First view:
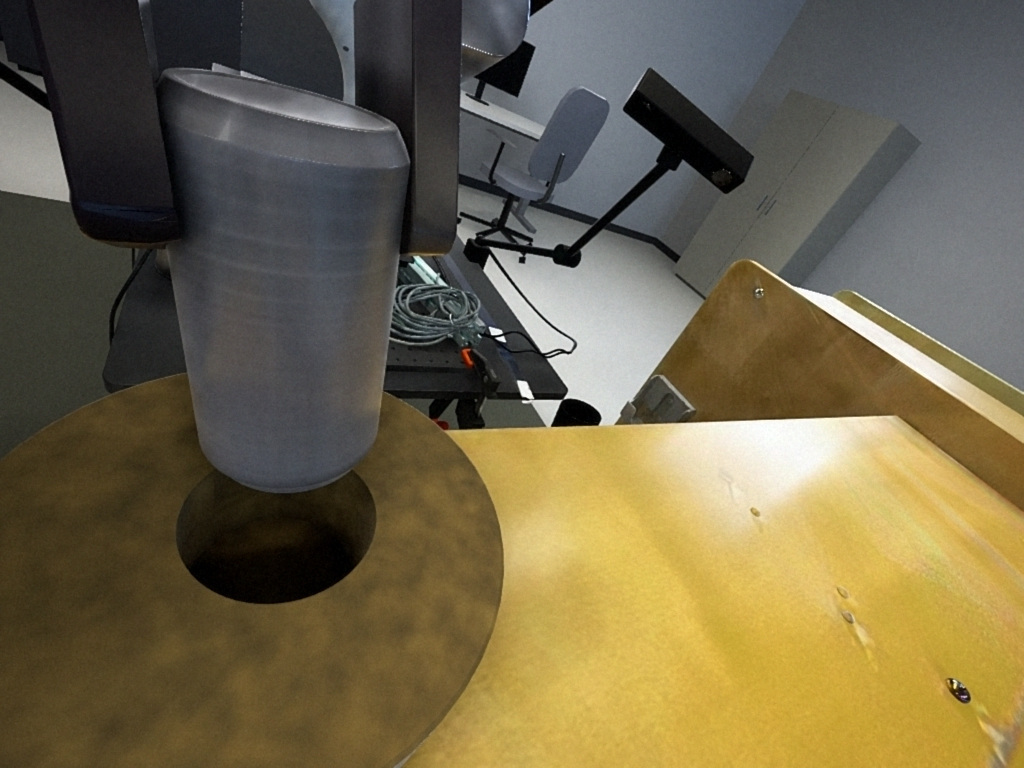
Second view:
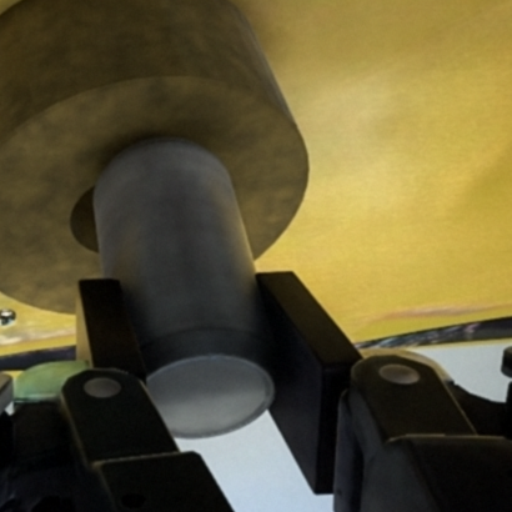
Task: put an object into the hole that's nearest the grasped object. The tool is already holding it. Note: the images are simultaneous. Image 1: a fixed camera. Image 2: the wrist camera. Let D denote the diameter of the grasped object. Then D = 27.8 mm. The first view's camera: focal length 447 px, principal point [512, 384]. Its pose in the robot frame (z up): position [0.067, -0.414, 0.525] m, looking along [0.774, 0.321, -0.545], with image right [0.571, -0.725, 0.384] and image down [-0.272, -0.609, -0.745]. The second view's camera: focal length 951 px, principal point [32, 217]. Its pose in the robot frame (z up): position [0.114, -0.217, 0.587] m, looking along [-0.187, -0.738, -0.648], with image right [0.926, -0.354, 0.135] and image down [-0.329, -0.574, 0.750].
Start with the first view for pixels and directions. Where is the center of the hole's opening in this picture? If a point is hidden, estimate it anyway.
[286, 515]
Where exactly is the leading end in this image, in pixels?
[295, 441]
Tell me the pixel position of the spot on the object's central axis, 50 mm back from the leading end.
[292, 135]
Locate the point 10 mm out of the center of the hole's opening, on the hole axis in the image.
[293, 476]
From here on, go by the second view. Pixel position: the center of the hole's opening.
[135, 214]
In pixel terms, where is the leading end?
[159, 182]
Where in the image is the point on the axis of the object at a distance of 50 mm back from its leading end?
[199, 380]
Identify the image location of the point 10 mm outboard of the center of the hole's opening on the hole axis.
[144, 249]
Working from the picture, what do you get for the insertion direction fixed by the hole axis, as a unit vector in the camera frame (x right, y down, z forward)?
[-0.14, -0.75, 0.65]
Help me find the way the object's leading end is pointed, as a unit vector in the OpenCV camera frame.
[-0.04, -0.69, 0.72]
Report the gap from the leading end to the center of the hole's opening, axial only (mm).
3 mm
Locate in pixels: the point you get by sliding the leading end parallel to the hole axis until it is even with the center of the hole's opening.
[156, 171]
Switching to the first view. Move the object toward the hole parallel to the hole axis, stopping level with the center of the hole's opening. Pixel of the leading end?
[293, 452]
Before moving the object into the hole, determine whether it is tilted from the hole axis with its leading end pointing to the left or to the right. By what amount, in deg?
Right, 7°
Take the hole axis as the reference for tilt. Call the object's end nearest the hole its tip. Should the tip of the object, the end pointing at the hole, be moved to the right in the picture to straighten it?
No
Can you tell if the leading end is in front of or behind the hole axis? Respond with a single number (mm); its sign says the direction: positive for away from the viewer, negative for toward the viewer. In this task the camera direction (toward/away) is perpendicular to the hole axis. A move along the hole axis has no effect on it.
+13
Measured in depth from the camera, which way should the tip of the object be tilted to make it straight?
Away from the camera
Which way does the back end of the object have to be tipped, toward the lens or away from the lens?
Toward the lens
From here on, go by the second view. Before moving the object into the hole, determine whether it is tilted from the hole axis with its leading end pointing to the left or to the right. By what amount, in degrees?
Right, 4°
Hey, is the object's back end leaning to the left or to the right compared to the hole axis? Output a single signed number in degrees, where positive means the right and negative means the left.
-4
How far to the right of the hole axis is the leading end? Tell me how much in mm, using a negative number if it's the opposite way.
+7
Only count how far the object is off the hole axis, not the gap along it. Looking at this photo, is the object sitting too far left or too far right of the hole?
It's sitting too far right.
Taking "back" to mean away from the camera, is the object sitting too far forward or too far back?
too far forward
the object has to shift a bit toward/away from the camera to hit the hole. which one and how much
away, 12 mm
